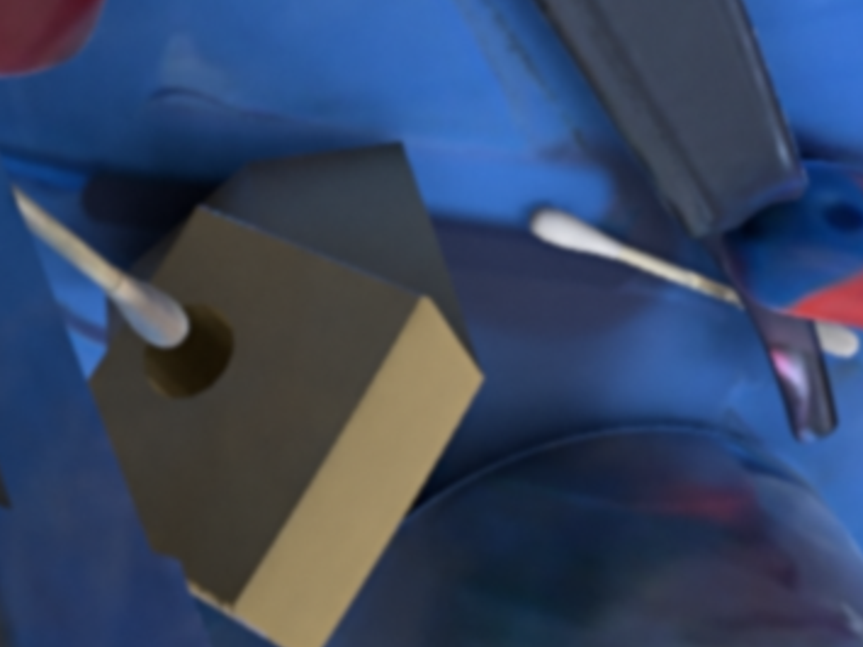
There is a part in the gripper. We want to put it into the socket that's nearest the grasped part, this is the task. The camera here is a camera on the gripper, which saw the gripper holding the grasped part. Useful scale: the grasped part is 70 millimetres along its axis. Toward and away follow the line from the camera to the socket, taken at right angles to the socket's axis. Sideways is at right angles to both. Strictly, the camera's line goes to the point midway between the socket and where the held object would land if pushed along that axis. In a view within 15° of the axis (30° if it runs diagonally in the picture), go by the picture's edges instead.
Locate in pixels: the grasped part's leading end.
[174, 331]
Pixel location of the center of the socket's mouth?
[188, 350]
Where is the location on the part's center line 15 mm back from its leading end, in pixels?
[110, 279]
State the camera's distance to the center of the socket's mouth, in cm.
15.6 cm
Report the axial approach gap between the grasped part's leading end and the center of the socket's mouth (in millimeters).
7.0
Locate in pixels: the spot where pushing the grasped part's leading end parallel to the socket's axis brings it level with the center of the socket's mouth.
[204, 360]
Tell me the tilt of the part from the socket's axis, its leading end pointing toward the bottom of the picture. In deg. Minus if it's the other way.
-3
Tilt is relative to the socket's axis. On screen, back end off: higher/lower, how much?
Lower, 3°
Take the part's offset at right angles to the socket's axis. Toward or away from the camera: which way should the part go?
Away from the camera
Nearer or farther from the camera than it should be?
nearer
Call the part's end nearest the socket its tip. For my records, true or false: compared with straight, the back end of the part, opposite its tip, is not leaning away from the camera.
True
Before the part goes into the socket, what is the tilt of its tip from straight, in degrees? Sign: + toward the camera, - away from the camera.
-8°
